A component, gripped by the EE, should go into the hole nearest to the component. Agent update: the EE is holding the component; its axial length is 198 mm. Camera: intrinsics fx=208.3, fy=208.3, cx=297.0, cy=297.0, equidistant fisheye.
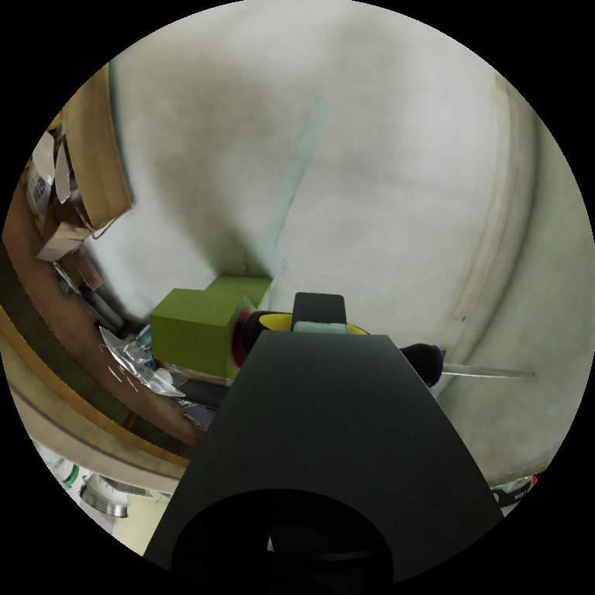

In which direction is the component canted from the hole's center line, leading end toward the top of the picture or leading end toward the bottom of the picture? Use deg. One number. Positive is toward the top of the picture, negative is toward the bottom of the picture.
+7
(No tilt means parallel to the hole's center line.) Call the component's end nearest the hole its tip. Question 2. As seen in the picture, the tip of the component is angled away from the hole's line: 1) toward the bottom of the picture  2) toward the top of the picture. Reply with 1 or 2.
2
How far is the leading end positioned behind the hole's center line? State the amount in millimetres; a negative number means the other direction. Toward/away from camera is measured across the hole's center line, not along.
-3.6
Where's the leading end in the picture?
[245, 332]
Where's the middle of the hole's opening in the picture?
[244, 340]
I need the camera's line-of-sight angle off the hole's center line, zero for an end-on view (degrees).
69 deg
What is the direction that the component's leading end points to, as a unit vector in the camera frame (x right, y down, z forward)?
[-0.97, -0.19, 0.15]
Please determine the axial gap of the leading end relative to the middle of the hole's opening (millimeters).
1.6 mm
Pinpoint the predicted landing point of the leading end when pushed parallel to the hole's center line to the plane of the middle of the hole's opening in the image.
[242, 331]
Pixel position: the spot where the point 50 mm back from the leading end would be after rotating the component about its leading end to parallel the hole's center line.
[349, 341]
